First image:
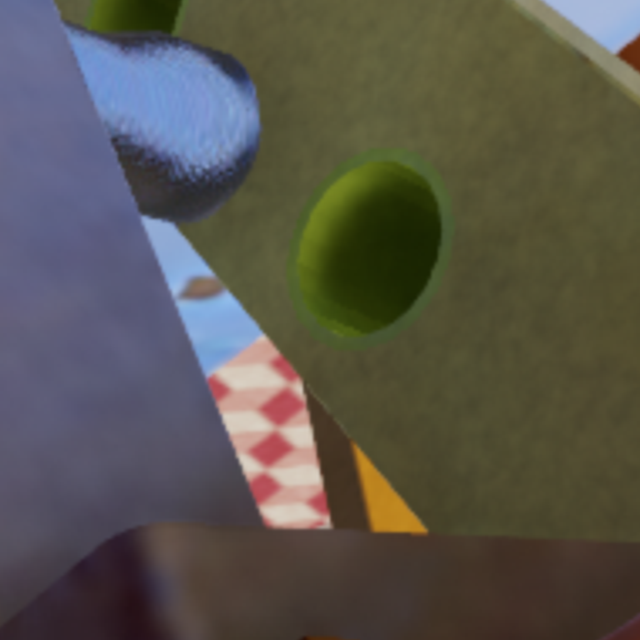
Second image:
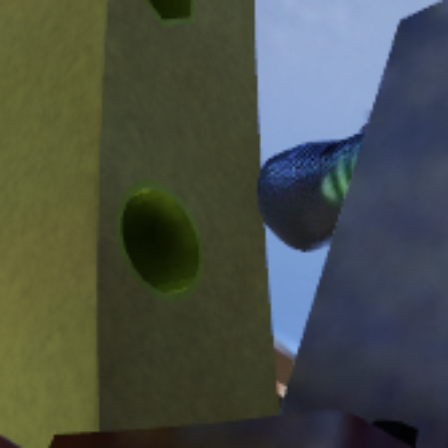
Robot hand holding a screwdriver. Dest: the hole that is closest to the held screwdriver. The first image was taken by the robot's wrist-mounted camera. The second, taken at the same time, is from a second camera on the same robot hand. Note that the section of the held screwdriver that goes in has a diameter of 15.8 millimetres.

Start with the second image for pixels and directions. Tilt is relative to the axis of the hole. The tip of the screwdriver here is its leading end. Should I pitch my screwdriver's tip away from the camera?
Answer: No.

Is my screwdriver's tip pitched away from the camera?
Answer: Yes.

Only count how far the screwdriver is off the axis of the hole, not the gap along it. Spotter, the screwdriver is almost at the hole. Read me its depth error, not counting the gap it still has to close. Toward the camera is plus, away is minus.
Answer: -2.9 mm
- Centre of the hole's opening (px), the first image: x=367, y=247
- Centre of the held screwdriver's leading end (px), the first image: x=218, y=142
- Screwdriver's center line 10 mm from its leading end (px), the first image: x=134, y=118
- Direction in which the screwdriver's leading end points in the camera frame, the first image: [0.74, 0.23, 0.63]
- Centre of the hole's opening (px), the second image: x=161, y=240
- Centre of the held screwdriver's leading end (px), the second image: x=283, y=206
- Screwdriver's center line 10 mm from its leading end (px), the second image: x=330, y=189
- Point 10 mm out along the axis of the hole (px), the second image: x=206, y=227
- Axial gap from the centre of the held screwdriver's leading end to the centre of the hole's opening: 23.3 mm
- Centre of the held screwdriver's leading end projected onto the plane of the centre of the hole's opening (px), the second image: x=173, y=240
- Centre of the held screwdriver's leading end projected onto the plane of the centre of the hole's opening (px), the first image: x=379, y=219

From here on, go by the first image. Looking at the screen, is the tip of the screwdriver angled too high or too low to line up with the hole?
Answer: Too high

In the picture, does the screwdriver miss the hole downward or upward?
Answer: It misses upward in the picture.

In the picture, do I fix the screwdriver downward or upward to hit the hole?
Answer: Fix it downward in the picture.
